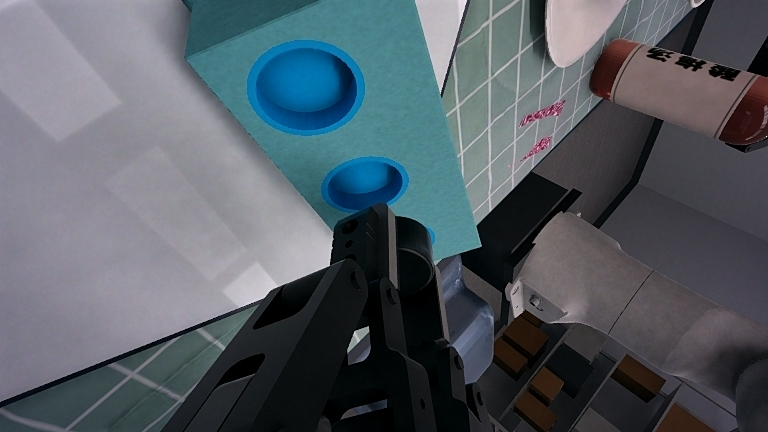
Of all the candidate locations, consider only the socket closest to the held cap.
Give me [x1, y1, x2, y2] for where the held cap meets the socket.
[290, 110, 480, 300]
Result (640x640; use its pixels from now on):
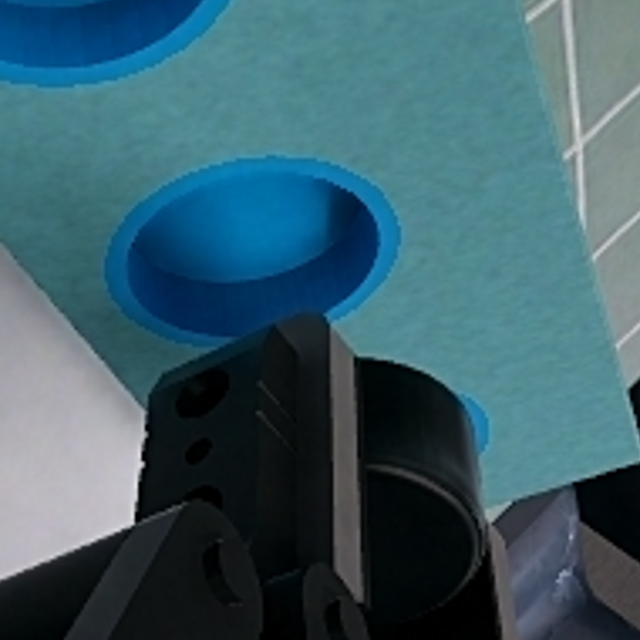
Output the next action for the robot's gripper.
Swing the held cap's rear end 7 deg to the right and 12 deg away from the viewer, pivoting on its leading end. Shift the held cap 6.9 mm to the left. Then push it straight in.
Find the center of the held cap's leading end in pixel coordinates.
[348, 447]
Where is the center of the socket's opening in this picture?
[254, 260]
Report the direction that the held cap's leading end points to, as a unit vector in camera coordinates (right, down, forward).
[-0.02, -0.69, 0.72]
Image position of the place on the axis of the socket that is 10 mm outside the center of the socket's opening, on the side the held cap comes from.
[265, 320]
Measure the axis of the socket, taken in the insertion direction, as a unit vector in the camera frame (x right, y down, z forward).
[-0.17, -0.81, 0.56]
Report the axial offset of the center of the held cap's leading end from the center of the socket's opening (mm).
30.8 mm
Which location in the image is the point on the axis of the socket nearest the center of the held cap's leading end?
[291, 457]
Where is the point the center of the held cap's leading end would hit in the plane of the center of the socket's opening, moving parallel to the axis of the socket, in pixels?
[305, 251]
